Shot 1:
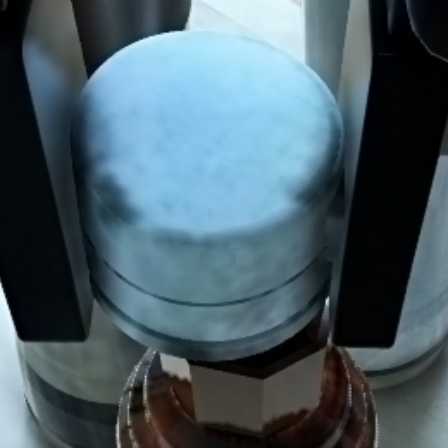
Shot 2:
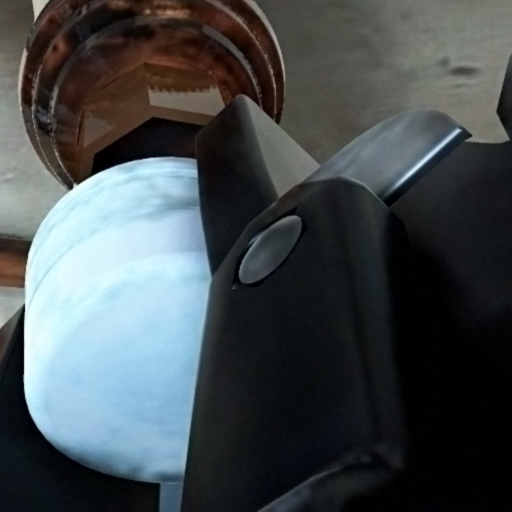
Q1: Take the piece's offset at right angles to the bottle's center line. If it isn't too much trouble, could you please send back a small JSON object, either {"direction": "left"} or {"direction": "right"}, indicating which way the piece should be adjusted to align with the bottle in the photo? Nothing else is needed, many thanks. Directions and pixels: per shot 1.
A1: {"direction": "right"}
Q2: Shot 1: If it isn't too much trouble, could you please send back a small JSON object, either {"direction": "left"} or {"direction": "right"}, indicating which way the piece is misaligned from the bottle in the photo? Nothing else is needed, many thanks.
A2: {"direction": "left"}
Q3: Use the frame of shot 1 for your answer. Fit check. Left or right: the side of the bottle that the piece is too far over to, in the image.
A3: Left
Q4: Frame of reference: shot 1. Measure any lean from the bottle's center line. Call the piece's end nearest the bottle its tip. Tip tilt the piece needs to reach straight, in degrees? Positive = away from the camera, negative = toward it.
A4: -2°
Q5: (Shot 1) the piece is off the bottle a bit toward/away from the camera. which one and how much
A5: toward, 1.1 mm
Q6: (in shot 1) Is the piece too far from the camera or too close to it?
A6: Too close to the camera, by 1.1 mm.
